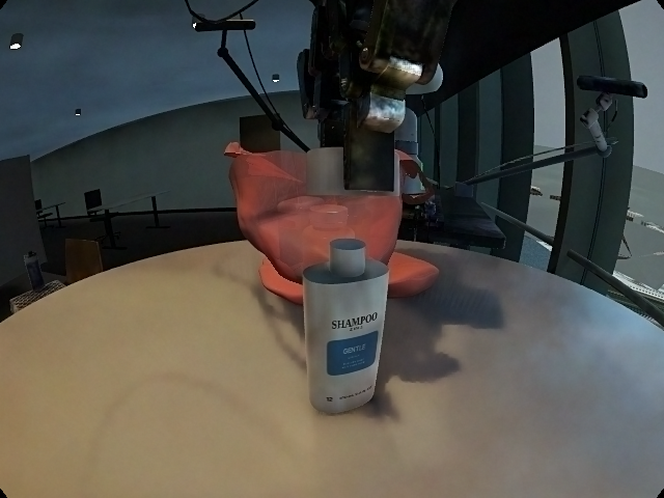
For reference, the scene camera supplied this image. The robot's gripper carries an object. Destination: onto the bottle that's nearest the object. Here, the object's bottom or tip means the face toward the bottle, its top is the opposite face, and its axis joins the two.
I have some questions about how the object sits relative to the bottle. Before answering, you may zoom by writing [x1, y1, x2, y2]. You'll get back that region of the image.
[270, 150, 410, 290]
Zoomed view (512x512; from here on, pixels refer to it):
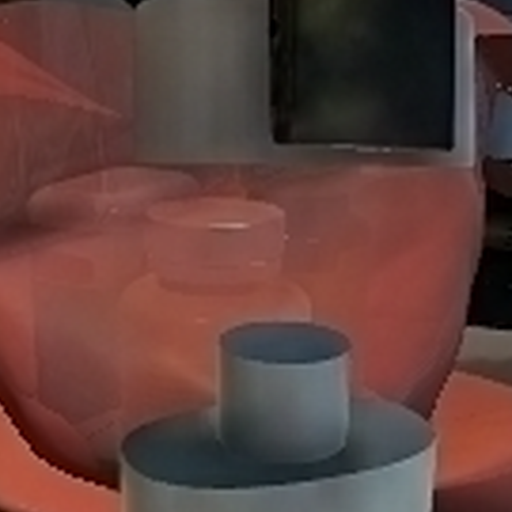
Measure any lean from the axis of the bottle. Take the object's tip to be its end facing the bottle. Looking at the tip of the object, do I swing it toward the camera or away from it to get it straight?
Away
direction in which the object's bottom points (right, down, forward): [0.00, 0.98, 0.20]
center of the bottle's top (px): (284, 341)
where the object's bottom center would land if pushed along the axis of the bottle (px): (303, 338)
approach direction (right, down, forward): [-0.01, 0.94, 0.35]
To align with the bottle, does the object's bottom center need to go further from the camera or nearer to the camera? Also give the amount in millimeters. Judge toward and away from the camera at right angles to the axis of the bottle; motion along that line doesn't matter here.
nearer, 1.5 mm
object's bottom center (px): (308, 163)
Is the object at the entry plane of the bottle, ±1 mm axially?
no
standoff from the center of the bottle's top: 24.0 mm
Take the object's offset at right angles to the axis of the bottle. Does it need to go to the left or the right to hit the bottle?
left
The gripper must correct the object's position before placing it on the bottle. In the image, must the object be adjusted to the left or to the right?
To the left
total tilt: 9°
